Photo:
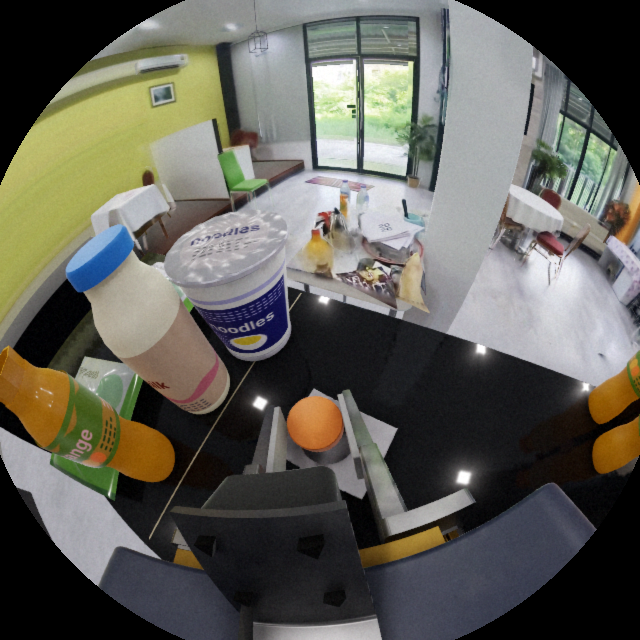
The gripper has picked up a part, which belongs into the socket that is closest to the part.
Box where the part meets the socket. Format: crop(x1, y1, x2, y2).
crop(240, 350, 390, 500)
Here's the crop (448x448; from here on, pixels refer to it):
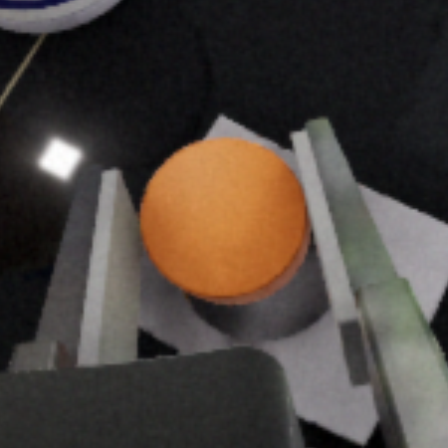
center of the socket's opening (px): (261, 260)
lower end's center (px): (233, 230)
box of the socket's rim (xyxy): [177, 183, 344, 341]
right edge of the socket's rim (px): (345, 257)
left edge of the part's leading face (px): (157, 230)

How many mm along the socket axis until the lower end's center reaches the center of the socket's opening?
Unclear when looking along the axis: about 0 to 9 mm. A side view would help.
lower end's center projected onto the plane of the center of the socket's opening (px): (234, 236)

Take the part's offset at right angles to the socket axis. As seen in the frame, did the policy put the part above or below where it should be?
Above

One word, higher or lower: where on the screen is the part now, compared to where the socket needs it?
higher

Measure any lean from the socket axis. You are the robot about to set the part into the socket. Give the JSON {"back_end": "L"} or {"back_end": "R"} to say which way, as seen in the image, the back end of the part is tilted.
{"back_end": "L"}

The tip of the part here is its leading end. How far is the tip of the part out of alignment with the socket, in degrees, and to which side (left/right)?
3.8 degrees, right

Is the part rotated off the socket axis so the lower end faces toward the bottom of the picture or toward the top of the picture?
up
